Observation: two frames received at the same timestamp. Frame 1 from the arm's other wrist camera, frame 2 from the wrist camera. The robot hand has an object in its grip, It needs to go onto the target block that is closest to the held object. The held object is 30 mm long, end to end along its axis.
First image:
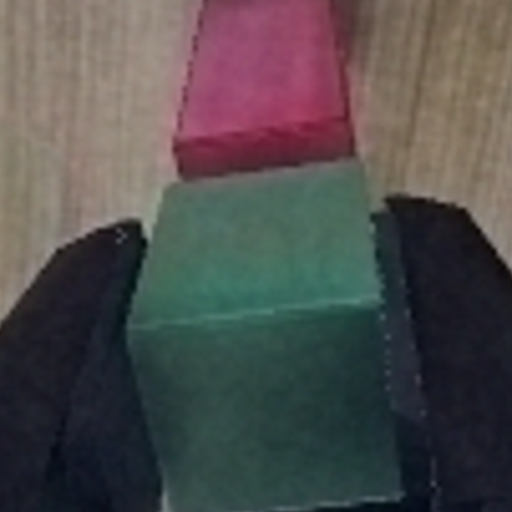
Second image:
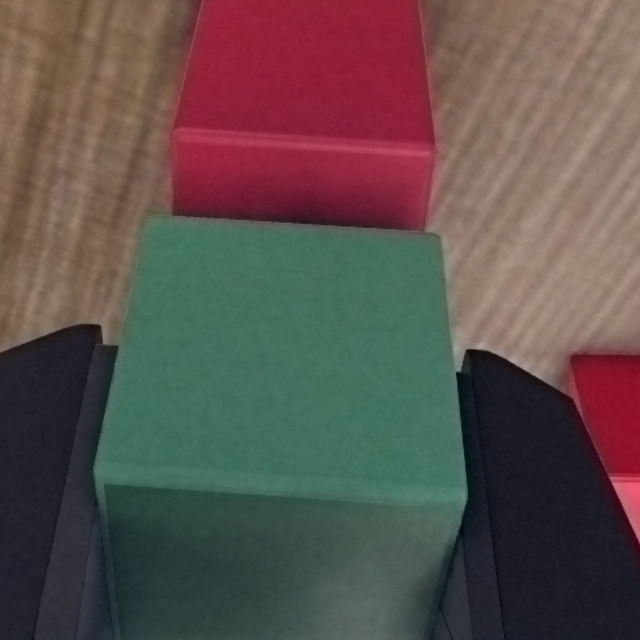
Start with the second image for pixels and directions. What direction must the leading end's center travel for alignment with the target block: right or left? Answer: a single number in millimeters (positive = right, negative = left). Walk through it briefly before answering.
Leading end at [287, 318], target block at [296, 244]
Gap along the axis ≈ 11.1 mm
Pushed straight on, it lands at [291, 250]
Its miss has a component of 5.0 px left
Scale that way ≈ 8.74 px/mm
Offset = 5.0 / 8.74 = 0.6 mm
Answer: 0.6

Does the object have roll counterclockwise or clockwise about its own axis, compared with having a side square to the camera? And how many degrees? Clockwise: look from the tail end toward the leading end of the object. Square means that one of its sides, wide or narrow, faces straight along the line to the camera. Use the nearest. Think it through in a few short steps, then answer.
Across its leading end, its midline runs from [150, 309] to [425, 327]
Square to the camera, that would run from [150, 310] to [425, 326]
So it's rolled about 0°
Answer: 0°

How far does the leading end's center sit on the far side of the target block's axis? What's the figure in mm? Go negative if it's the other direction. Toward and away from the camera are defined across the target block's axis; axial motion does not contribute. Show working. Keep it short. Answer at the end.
The second image: leading end at [287, 318], target block at [296, 244]
The first image: leading end at [278, 253], target block at [275, 209]
Let g be the gap along the axis, d the offset away from the second image's camera, and s the offset to the right in the second image
s ≈ -0.6 mm
In the second image it looks 7.8 mm out along the axis: 0.64 g + 0.77 d = 7.8
In the first image it looks 6.2 mm out along the axis: 0.63 g - 0.77 d + 0.13 s = 6.2
Solving: g = 11.1 mm, d = 0.9 mm
Answer: 0.9

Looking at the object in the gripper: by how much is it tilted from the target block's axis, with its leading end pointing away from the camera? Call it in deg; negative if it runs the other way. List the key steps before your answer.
If it were straight, the object would be seen about 44° from end-on
It's seen about 49° from end-on
Its tail end leans 49 - 44 = 5° away from the camera, so its leading end points towards the camera
Answer: -5

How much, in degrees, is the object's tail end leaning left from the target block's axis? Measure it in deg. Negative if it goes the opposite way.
0
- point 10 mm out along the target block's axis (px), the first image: [275, 253]
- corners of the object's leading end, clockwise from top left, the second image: [145, 208], [443, 227], [409, 412], [154, 395]
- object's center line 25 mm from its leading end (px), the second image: [275, 533]
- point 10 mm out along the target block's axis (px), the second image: [293, 305]
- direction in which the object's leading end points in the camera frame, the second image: [0.06, -0.62, 0.78]
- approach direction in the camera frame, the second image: [0.07, -0.56, 0.83]
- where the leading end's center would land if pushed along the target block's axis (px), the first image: [278, 204]
